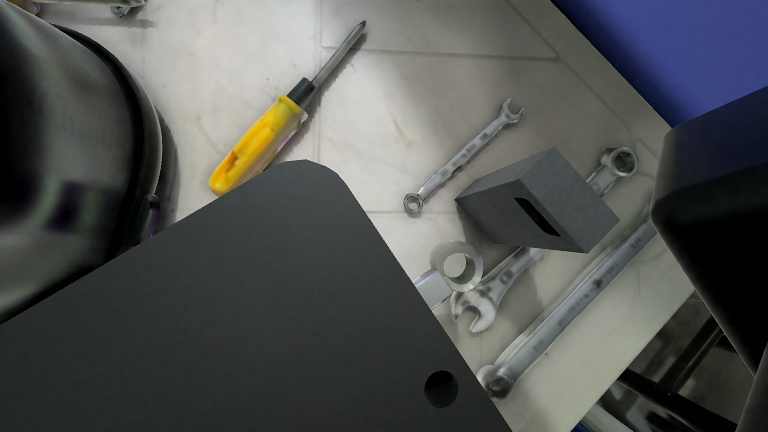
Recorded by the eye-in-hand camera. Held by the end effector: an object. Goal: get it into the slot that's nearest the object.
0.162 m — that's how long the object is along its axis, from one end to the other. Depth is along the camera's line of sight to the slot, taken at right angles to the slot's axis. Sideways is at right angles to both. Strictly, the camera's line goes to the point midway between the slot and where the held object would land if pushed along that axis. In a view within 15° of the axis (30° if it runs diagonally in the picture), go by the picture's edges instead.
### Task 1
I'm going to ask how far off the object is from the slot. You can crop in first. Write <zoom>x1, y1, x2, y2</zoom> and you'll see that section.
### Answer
<zoom>420, 120, 650, 350</zoom>
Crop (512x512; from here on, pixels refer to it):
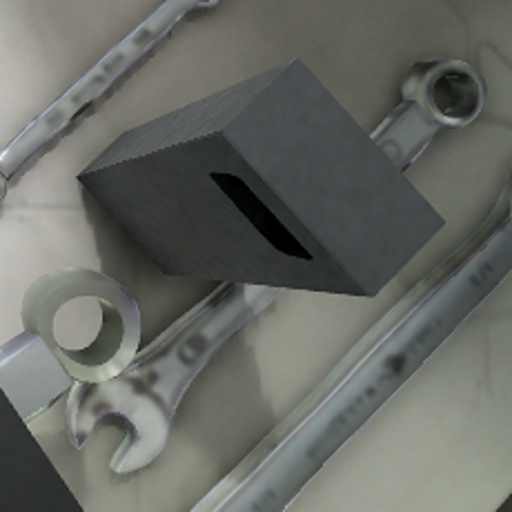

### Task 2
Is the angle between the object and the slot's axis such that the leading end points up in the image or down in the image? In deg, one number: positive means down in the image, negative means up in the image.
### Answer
9
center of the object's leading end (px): (126, 292)
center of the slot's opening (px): (258, 215)
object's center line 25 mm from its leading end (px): (28, 361)
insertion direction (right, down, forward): [0.73, -0.68, 0.09]
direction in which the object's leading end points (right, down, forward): [0.83, -0.56, 0.07]
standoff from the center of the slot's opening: 3.19 cm
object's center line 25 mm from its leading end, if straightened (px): (40, 376)
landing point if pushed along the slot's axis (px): (231, 190)
